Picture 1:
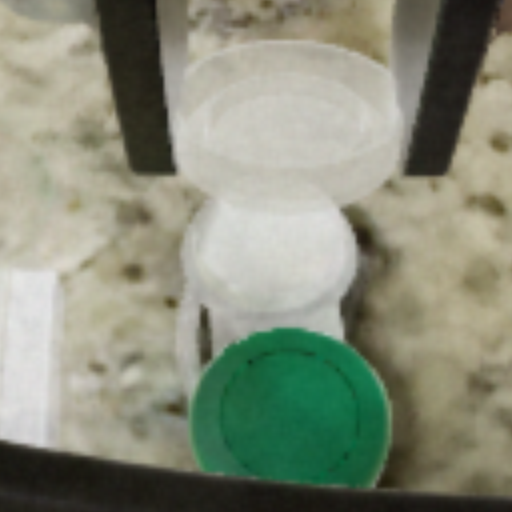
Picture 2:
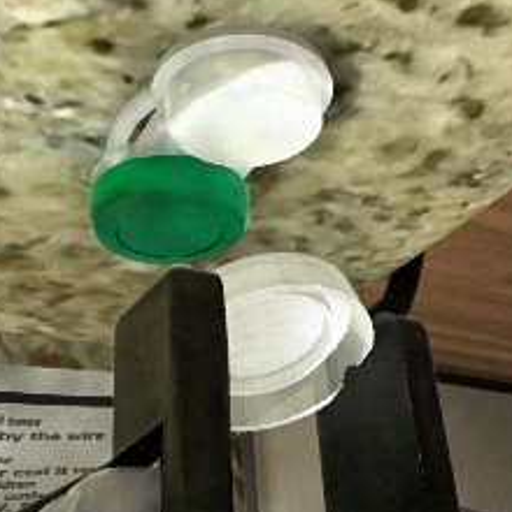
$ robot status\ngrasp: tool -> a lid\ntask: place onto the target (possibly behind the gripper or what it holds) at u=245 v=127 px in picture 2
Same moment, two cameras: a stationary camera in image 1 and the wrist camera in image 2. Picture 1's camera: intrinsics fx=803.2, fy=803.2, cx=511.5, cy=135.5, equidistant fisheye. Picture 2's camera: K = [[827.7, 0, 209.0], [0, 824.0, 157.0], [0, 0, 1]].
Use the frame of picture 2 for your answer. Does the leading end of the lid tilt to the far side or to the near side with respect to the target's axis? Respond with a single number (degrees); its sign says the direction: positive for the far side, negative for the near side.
17
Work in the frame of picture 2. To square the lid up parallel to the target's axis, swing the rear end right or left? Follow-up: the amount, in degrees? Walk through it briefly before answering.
Leading end at (257, 326)
10 mm back along its center line: (274, 378)
If it were straight, that would be at (262, 390)
The difference has a component of 12.9 px right
At about 6.87 px/mm, that's 12.9 / 6.87 = 1.9 mm
Its rear end leans asin(1.9 / 10) = 11° that way, so its leading end points left
So: left, 11°
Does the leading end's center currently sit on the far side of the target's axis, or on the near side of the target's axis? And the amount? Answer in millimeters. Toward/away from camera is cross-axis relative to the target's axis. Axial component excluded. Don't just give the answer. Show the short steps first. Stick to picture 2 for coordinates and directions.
Picture 2: leading end at (257, 326), target at (245, 127)
Picture 1: leading end at (287, 140), target at (269, 232)
Let g be the gap along the axis, d the offset away from picture 2's camera, and s the offset to the right in picture 2
s ≈ -0.7 mm
In picture 2 it looks 30.9 mm out along the axis: 0.8 g + 0.6 d = 30.9
In picture 1 it looks 12.4 mm out along the axis: 0.49 g - 0.73 d + 0.48 s = 12.4
Solving: g = 34.4 mm, d = 5.6 mm
So: far side, 5.6 mm
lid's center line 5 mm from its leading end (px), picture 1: (288, 109)
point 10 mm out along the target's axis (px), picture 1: (269, 203)
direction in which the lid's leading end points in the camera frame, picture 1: [-0.18, 0.83, 0.53]
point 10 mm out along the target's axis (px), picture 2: (249, 175)
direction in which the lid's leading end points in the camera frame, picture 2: [-0.20, -0.59, 0.78]
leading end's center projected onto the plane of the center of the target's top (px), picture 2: (242, 146)
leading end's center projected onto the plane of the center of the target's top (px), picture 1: (284, 258)
